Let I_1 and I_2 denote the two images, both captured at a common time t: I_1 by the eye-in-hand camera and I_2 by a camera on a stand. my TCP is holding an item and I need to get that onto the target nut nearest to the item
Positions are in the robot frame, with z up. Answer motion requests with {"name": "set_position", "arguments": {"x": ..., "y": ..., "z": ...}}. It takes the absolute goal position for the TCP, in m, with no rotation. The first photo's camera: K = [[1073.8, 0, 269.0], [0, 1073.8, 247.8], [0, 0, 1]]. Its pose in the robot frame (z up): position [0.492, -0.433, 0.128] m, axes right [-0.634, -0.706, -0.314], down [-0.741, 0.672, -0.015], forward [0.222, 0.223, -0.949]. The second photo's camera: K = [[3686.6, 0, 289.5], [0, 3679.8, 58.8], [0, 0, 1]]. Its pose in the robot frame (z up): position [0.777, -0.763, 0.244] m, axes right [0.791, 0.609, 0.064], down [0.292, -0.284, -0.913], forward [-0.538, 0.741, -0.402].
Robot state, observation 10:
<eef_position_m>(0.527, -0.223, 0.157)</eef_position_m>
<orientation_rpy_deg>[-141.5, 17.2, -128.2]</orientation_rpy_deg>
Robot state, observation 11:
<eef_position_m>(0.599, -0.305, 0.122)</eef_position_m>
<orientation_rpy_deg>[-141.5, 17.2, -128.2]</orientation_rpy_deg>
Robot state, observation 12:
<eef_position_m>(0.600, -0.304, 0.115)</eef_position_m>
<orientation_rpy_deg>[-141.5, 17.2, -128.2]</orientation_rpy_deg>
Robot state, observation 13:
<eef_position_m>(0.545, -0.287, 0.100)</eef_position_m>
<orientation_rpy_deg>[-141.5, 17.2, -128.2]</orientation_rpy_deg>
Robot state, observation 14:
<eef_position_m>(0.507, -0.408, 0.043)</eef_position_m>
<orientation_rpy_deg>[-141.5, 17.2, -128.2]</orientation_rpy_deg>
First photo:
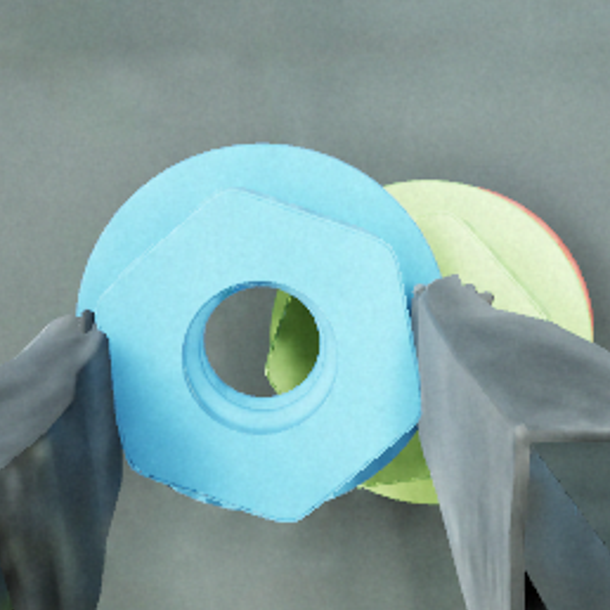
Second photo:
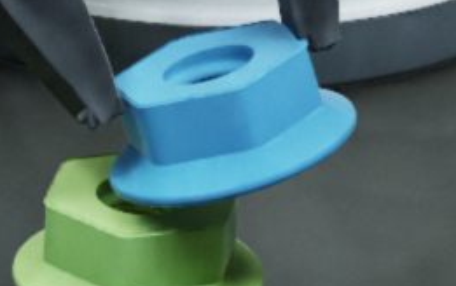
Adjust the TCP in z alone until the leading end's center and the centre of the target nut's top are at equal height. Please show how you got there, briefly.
Now at (0.507, -0.408, 0.043)
Move by (0.000, 0.000, -0.007)
x: 0.507 + 0.000 = 0.507
y: -0.408 + 0.000 = -0.408
z: 0.043 - 0.007 = 0.036
Answer: {"name": "set_position", "arguments": {"x": 0.507, "y": -0.408, "z": 0.036}}
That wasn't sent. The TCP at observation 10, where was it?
(0.527, -0.223, 0.157)
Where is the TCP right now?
(0.507, -0.408, 0.043)
